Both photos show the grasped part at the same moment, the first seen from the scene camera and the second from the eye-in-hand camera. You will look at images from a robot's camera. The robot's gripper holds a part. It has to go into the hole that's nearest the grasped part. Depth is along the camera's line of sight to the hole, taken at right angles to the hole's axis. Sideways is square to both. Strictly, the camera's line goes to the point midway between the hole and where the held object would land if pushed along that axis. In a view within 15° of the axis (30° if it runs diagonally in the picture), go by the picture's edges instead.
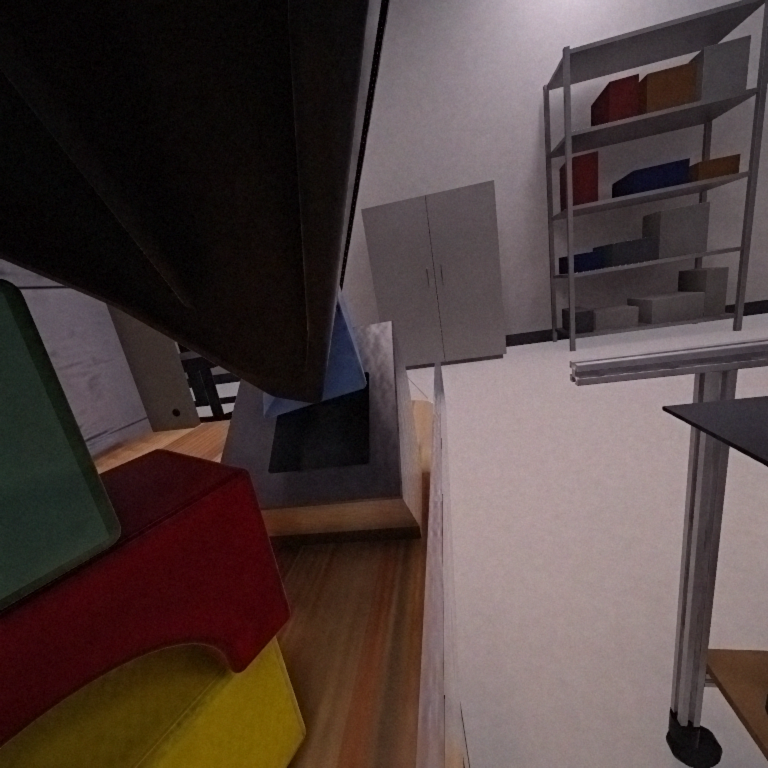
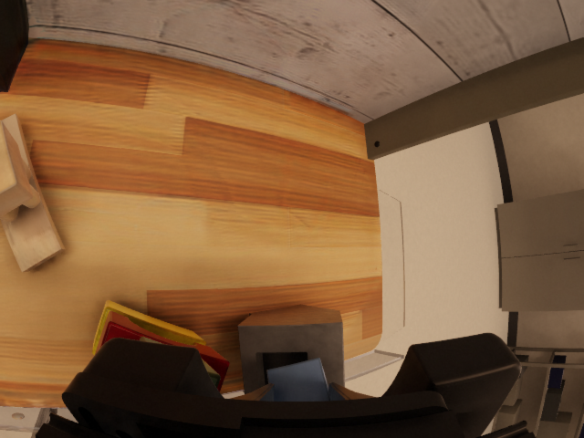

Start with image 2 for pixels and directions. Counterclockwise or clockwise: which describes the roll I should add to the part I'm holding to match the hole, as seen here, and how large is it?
Clockwise, 12°.

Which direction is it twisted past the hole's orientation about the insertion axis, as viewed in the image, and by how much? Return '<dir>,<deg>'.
counterclockwise,12

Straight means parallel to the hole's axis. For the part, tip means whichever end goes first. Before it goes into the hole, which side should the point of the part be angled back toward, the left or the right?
It should be angled back toward the right.

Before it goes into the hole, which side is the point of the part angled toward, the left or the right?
It's angled toward the left.

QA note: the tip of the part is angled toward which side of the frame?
Left

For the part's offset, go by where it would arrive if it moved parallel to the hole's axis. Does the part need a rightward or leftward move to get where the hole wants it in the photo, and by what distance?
Leftward, 11 mm

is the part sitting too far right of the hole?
yes
